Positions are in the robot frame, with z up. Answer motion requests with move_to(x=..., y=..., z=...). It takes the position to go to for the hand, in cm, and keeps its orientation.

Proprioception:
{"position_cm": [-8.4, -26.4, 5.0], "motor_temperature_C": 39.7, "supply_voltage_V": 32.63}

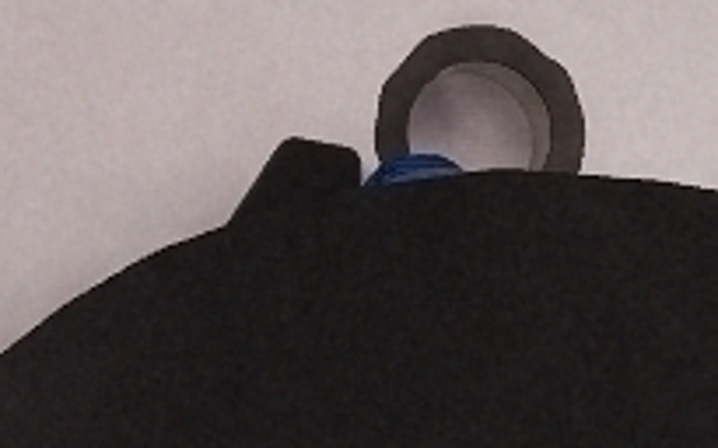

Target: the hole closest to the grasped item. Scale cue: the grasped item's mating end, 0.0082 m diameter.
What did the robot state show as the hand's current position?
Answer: [-8.4, -26.4, 5.0]
